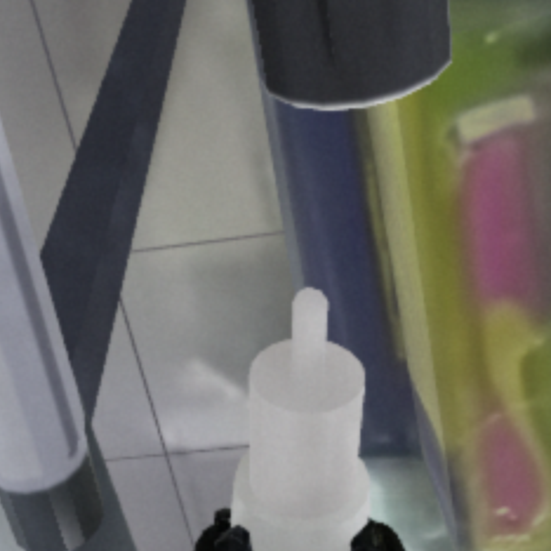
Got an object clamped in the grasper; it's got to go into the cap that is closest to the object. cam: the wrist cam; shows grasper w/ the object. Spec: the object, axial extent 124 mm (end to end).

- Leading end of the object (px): (310, 290)
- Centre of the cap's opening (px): (356, 68)
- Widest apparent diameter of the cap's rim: 162 px
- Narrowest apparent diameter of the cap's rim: 65 px
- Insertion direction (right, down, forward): [-0.19, -0.80, -0.58]
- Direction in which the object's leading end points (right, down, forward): [-0.01, -0.81, -0.58]
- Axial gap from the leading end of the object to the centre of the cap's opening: 12.5 mm
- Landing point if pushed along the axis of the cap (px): (276, 101)
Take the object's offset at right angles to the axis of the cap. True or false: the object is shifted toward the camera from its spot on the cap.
True
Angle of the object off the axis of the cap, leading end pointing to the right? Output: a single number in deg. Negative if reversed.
10.3
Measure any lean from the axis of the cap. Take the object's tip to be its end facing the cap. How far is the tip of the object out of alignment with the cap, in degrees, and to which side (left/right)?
10.3 degrees, right
